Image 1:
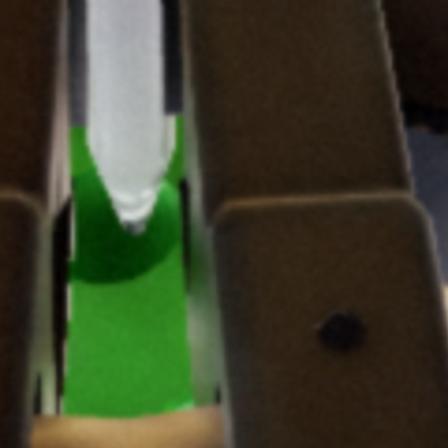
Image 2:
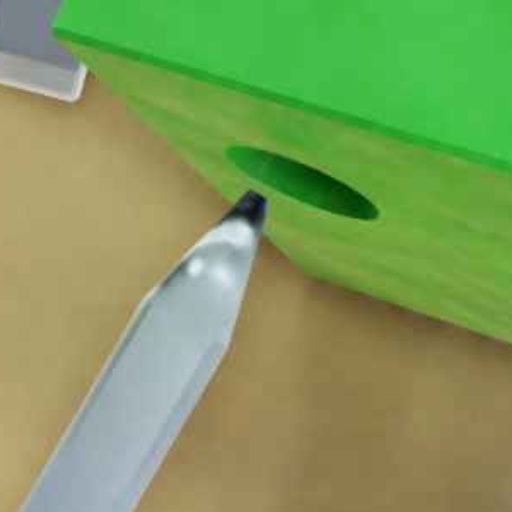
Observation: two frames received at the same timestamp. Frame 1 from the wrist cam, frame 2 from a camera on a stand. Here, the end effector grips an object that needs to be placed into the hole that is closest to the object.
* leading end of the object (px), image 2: (259, 195)
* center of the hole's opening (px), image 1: (111, 223)
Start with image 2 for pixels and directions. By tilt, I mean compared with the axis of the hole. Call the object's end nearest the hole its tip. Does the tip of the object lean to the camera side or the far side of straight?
It leans to the camera side, by 4.8°.
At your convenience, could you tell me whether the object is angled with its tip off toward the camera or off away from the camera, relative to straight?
Toward
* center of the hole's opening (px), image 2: (302, 183)
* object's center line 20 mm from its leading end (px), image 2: (136, 411)
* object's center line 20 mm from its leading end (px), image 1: (128, 80)
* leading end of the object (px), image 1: (134, 225)
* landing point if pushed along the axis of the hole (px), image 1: (139, 242)
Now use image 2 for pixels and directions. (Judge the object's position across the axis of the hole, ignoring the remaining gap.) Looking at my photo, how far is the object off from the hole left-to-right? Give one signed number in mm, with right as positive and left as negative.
-3 mm
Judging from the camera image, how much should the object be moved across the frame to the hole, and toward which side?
3 mm toward the right
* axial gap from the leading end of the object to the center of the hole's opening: 3 mm
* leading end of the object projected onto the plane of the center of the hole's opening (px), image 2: (272, 164)
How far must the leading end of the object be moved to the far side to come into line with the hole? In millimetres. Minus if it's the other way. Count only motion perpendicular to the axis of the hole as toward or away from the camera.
2
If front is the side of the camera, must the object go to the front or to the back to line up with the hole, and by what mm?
To the back, 2 mm.
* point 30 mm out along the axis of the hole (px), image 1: (58, 24)
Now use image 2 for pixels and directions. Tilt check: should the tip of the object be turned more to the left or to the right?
left
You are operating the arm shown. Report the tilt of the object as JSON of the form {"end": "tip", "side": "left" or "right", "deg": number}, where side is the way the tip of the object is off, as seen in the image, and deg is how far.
{"end": "tip", "side": "right", "deg": 6.7}
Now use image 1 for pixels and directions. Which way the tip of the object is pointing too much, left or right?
It points too much to the left.
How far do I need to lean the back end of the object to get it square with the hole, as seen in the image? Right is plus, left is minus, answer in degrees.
-7.7°
